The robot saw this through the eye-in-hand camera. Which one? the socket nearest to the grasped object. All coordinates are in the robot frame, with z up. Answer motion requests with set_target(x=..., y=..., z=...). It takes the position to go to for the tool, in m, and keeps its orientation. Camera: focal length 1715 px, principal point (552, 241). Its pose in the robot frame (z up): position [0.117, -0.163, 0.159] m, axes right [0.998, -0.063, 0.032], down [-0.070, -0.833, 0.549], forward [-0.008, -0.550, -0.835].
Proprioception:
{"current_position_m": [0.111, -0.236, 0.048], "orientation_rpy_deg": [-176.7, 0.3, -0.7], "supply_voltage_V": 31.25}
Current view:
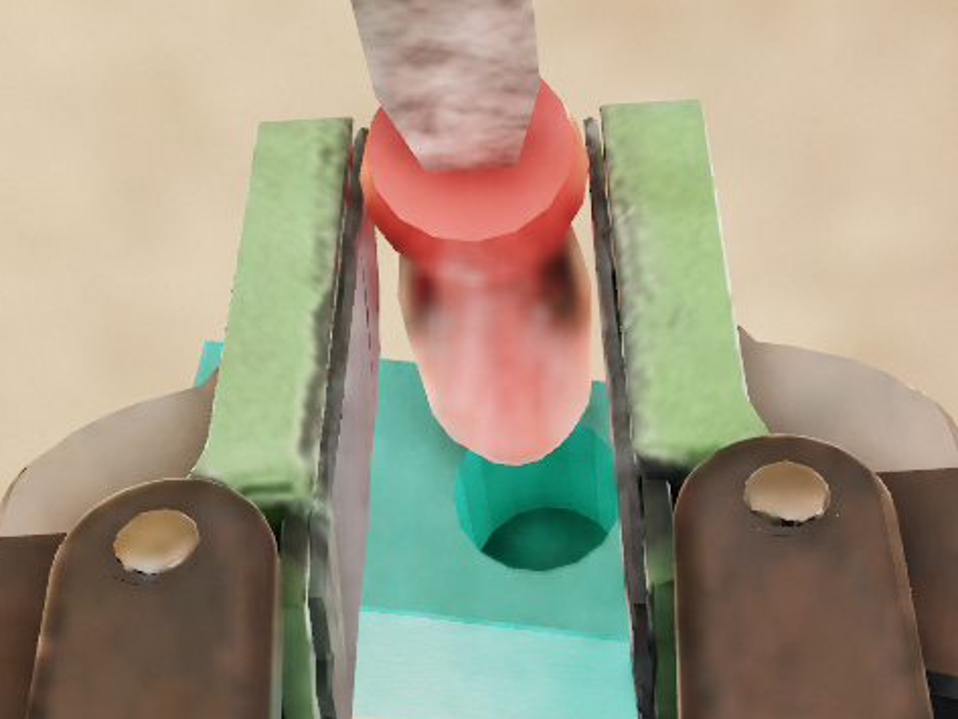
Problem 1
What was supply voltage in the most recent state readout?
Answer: 31.25 V

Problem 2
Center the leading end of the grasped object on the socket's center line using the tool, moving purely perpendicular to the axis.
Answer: set_target(x=0.113, y=-0.239, z=0.055)
